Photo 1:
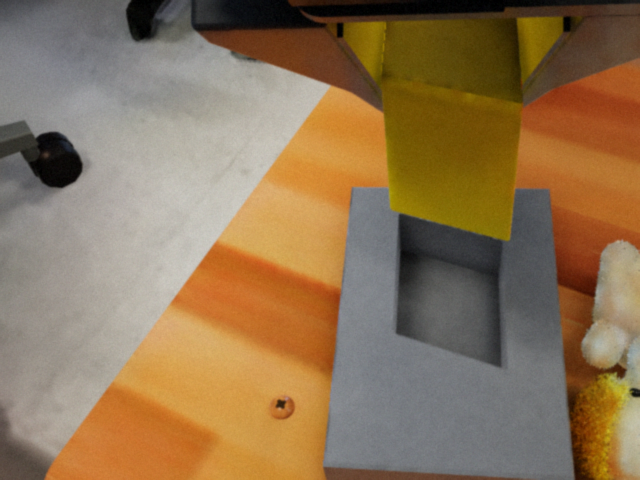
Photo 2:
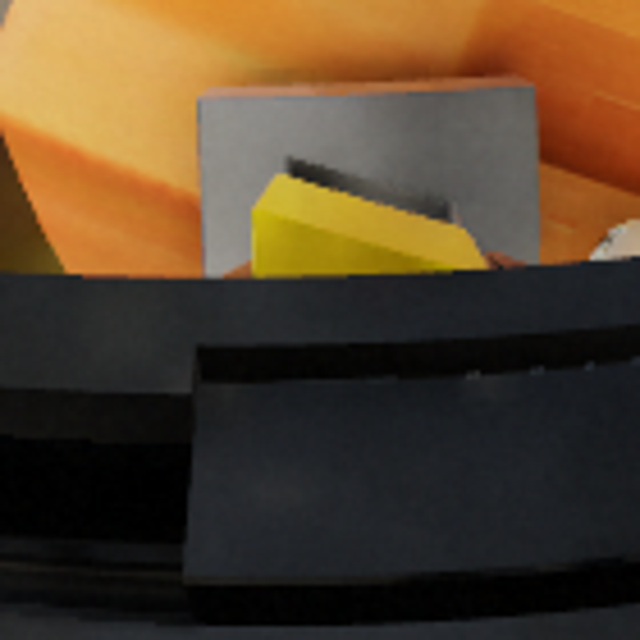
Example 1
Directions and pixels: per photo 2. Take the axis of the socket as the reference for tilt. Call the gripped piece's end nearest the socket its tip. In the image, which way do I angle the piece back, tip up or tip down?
Tip up

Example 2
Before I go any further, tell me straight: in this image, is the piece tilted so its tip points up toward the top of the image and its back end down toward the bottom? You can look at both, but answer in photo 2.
No

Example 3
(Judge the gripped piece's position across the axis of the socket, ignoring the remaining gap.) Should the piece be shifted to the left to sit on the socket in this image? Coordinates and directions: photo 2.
No

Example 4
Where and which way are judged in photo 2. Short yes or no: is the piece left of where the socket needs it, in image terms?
Yes

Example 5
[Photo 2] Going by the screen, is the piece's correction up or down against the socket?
The correction is down on the screen.

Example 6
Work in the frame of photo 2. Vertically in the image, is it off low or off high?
High

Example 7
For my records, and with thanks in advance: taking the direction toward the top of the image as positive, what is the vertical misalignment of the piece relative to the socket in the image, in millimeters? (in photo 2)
+5.2 mm
